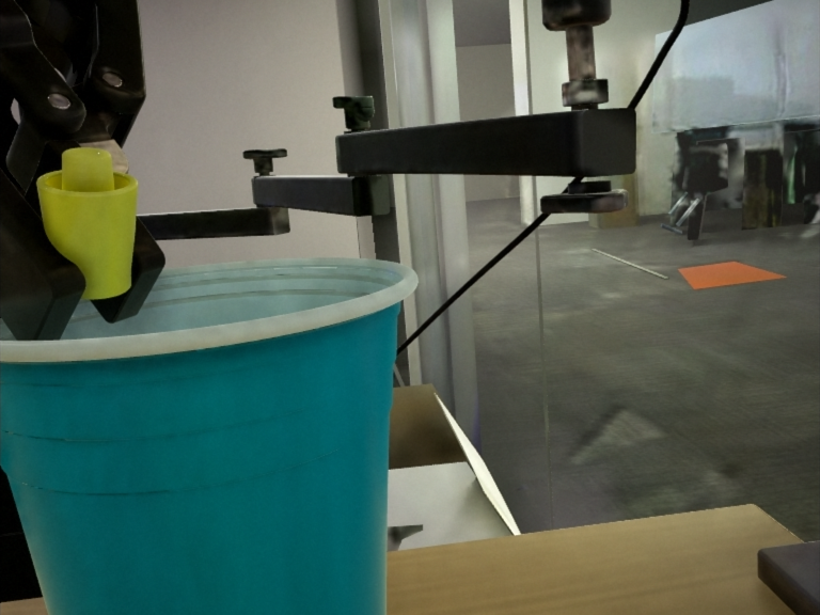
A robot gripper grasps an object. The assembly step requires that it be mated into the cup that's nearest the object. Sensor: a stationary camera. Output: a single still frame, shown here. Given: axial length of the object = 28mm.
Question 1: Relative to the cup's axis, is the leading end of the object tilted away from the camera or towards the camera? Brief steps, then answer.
If it were straight, the object would be seen about 83° from end-on
It's seen about 67° from end-on
Its upper end leans 83 - 67 = 16° towards the camera, so its leading end points away from the camera
=> Away

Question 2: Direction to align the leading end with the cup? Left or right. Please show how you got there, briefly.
Leading end at (93, 285), cup at (189, 290)
Gap along the axis ≈ 3.3 mm
Pushed straight in, it lands at (95, 300)
Its miss has a component of 94.6 px left
Scale that way ≈ 4.98 px/mm
Offset = 94.6 / 4.98 = 19.0 mm
=> Right

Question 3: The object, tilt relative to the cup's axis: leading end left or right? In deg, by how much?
6° left
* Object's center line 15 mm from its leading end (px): (89, 216)
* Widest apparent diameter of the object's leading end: 76 px
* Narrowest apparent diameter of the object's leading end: 27 px
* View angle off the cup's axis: 82°
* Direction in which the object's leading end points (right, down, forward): [-0.10, 0.91, 0.40]
